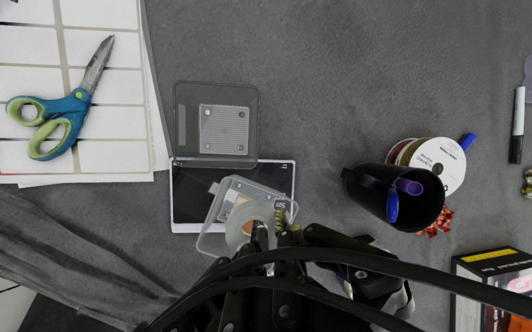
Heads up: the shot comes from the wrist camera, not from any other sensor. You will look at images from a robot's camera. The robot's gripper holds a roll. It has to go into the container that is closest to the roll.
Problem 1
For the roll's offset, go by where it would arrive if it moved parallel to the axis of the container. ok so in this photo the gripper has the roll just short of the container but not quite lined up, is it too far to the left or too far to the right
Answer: too far to the right
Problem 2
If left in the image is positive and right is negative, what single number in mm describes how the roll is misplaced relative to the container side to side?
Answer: -6.9 mm
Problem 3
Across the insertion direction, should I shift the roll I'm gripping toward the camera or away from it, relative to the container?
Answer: I should shift it away from the camera.
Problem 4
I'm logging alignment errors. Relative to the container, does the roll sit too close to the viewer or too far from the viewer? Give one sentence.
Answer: It sits too close to the viewer.
